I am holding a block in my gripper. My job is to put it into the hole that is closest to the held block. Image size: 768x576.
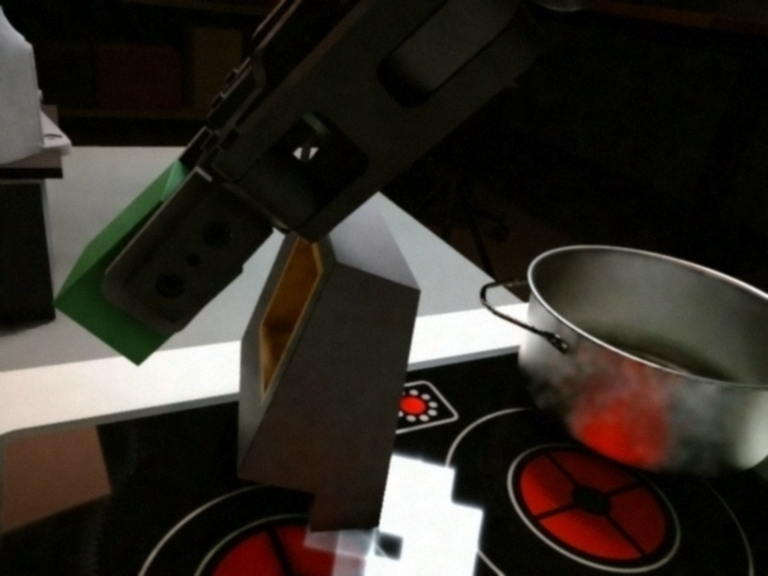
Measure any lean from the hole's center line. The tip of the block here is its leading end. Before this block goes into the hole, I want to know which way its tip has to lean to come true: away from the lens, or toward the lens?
Toward the lens

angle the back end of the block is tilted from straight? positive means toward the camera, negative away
+11°

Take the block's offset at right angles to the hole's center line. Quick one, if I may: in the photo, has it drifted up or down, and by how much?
Down, 3.8 mm

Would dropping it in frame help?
No

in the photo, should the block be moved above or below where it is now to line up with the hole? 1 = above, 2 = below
1

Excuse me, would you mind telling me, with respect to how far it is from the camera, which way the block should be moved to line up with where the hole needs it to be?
Farther from the camera

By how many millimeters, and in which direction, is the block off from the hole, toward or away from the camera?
7.7 mm toward the camera

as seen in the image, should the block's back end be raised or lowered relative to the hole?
it should be lowered.
